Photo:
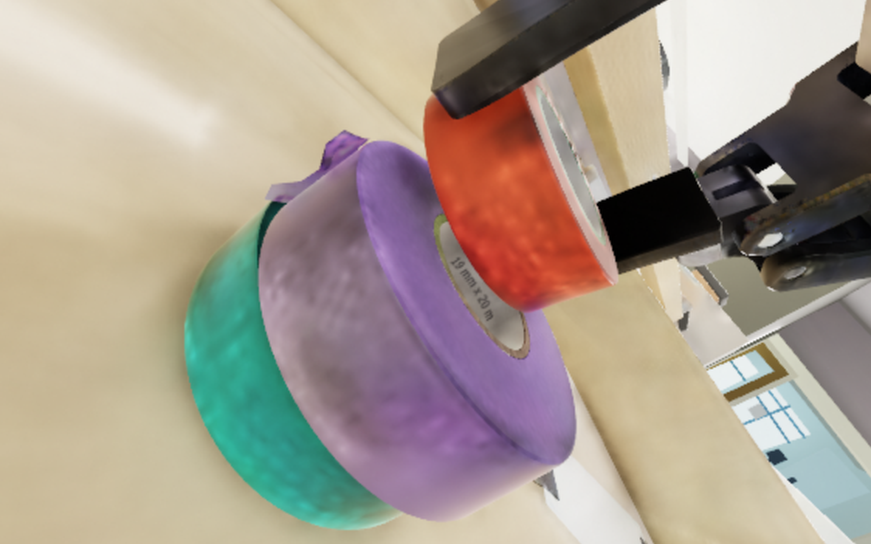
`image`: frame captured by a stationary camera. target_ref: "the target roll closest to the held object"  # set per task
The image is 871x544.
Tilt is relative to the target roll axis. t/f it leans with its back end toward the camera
true

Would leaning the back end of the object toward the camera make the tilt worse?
Yes

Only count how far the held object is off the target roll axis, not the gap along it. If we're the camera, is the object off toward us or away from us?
away from us

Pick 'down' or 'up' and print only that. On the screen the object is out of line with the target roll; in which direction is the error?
up

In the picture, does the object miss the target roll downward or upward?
It misses upward in the picture.

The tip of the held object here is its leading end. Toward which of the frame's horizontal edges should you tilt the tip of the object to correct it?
Toward the bottom edge

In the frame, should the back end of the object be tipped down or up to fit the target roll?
up

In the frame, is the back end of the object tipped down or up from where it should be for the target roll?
down
